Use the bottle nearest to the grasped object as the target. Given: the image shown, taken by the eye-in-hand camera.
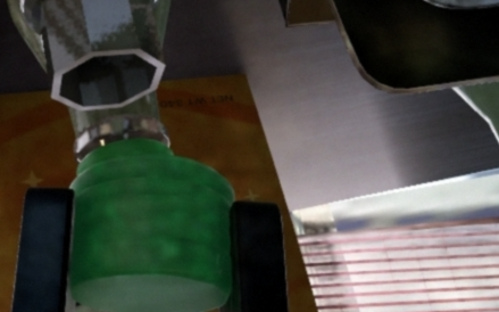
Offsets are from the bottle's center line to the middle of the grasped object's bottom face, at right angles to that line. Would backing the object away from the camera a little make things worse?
No

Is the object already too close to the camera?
Yes

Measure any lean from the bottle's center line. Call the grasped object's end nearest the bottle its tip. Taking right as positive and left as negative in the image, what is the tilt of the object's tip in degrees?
12.4°

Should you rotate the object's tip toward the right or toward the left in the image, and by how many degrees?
Toward the left, 12.4°

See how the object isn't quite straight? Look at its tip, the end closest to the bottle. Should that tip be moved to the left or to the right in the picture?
Left

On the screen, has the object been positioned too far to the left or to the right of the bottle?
It has been positioned too far to the right.

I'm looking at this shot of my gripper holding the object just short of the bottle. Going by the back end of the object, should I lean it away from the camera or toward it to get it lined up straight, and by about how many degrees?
Away from the camera, 3.0°
